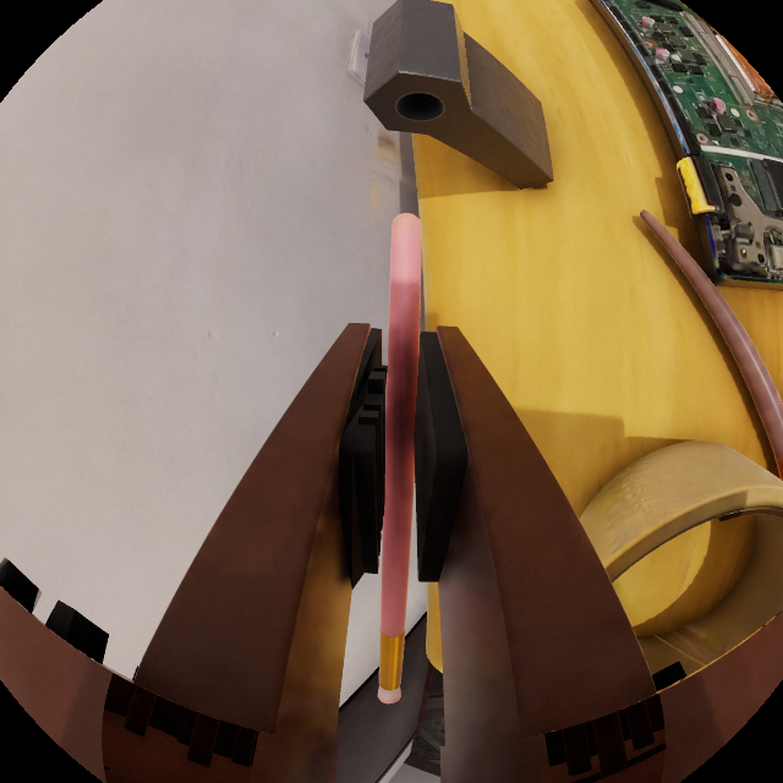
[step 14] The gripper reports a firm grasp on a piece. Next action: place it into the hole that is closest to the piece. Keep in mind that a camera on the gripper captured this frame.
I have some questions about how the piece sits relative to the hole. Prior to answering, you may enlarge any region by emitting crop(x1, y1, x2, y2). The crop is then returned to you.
crop(280, 30, 600, 350)
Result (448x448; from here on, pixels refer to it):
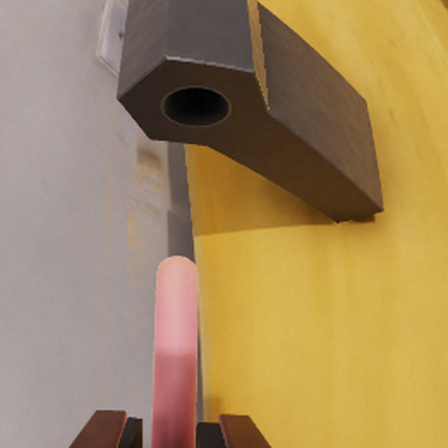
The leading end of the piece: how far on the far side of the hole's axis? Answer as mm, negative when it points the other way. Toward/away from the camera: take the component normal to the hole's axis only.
+5.0
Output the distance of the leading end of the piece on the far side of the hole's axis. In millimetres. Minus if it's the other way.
+5.0
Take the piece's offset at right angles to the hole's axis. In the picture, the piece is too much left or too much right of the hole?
Too much left
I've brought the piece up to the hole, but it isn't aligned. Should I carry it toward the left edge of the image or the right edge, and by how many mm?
The right edge, 2.5 mm
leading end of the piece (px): [177, 259]
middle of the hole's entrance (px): [196, 107]
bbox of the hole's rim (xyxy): [163, 87, 228, 125]
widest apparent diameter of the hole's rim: 66 px
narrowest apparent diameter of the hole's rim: 38 px
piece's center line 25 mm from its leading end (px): [174, 405]
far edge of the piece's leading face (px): [177, 266]
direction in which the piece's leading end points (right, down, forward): [0.03, -0.99, -0.11]
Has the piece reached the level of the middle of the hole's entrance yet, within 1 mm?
no
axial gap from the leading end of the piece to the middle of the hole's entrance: 30.2 mm
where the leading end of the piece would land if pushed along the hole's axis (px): [181, 123]
